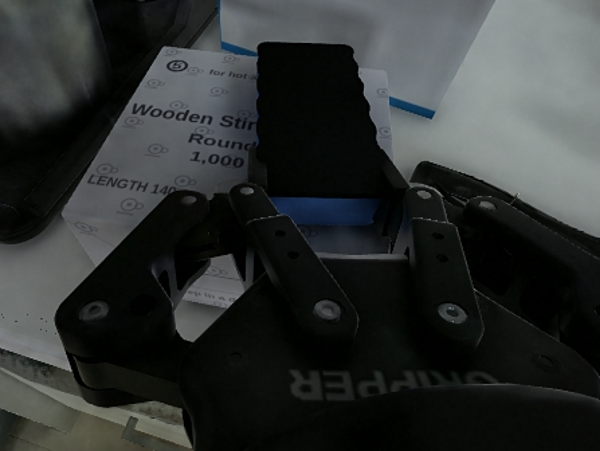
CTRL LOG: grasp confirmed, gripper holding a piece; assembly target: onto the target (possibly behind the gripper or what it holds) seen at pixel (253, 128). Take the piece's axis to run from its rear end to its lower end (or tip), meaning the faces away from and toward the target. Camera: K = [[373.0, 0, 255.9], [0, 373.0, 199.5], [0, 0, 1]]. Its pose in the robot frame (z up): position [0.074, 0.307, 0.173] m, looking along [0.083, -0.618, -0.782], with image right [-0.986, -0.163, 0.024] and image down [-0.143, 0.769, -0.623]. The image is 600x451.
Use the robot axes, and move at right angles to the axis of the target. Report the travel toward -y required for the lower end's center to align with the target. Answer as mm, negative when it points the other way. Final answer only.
+5
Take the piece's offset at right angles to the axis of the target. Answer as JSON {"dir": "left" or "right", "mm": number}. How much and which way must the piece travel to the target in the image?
{"dir": "left", "mm": 28}
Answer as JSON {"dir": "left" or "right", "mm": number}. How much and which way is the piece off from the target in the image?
{"dir": "right", "mm": 28}
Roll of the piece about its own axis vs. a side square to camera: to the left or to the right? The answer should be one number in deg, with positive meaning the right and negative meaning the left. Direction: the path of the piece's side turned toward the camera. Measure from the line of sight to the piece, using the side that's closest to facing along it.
+11
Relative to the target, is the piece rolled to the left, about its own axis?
no
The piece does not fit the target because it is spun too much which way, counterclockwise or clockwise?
counterclockwise
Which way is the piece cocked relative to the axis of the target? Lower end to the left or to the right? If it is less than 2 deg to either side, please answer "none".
none
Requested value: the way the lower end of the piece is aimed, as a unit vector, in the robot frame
[0.01, -0.01, -1.00]
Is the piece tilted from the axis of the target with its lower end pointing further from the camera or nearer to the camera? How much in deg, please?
further, 1 deg
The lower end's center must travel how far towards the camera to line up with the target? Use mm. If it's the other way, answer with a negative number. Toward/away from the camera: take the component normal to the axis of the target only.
-7
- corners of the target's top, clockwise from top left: [163, 44], [387, 69], [406, 270], [56, 216]
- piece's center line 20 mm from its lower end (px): [312, 107]
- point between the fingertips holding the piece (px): [312, 165]
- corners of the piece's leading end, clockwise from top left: [256, 77], [343, 79], [377, 226], [254, 224]
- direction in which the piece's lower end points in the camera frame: [-0.03, 0.62, 0.79]
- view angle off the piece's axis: 48 deg
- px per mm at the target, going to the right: 1.9
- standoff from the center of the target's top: 2 mm
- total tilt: 1 deg
